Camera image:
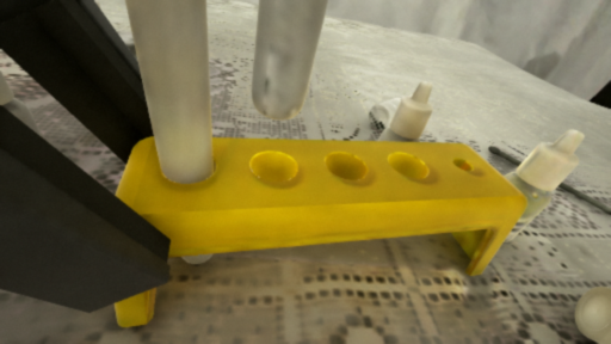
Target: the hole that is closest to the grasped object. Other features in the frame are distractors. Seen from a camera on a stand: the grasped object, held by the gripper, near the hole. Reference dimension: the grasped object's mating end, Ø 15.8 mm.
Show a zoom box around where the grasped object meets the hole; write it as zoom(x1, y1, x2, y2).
zoom(180, 0, 430, 250)
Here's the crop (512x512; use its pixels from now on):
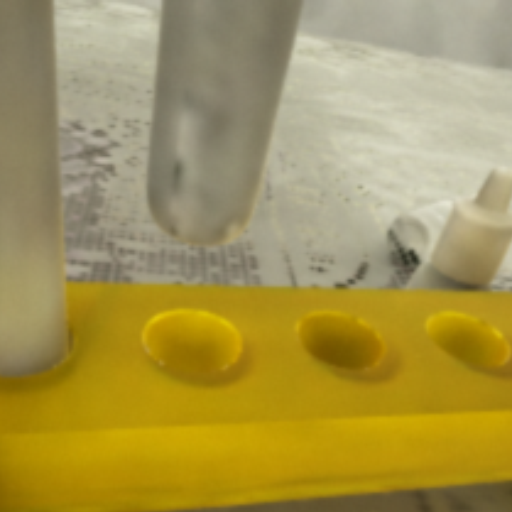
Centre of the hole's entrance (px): (193, 339)
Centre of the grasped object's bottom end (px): (196, 229)
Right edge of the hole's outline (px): (240, 345)
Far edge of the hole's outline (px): (196, 311)
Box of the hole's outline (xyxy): [144, 311, 239, 370]
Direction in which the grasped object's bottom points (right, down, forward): [-0.21, 0.76, 0.61]
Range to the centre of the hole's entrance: 9.8 cm

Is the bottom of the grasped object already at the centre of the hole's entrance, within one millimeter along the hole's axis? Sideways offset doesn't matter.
No
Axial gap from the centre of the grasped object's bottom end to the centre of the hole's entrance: 19.7 mm

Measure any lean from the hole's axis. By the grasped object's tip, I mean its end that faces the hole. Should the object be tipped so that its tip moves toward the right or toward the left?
Its tip should move toward the right.

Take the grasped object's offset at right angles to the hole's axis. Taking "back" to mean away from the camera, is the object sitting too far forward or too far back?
too far back

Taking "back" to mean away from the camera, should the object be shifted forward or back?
forward
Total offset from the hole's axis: 2.1 mm
